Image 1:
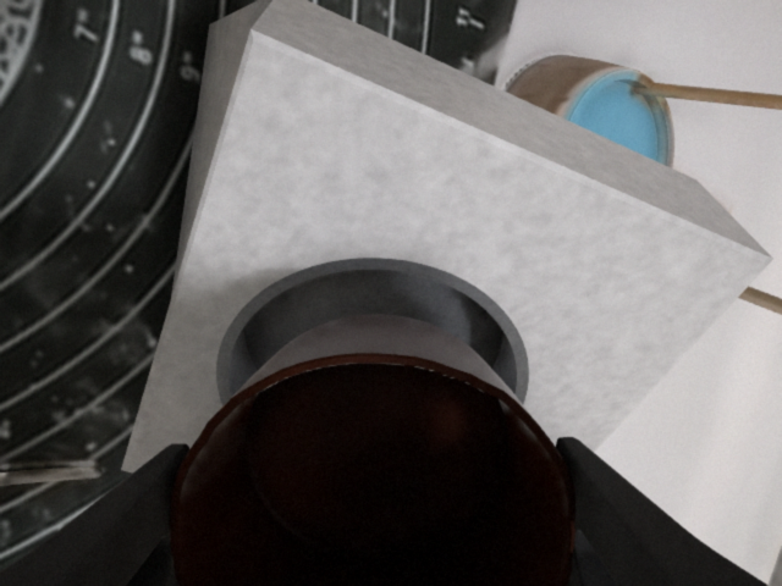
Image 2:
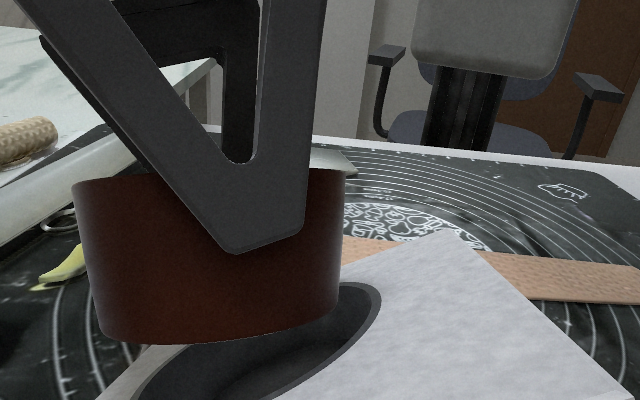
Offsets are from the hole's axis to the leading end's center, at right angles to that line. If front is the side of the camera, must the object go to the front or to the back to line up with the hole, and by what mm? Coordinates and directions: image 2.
To the back, 1.0 mm.
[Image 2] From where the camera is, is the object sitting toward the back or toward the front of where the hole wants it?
front
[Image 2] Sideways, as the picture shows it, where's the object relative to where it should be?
Too far left
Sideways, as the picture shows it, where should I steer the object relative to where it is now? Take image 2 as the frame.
Further right
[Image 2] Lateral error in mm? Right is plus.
-4.2 mm
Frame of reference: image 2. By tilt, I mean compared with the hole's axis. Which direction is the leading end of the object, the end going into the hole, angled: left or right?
left
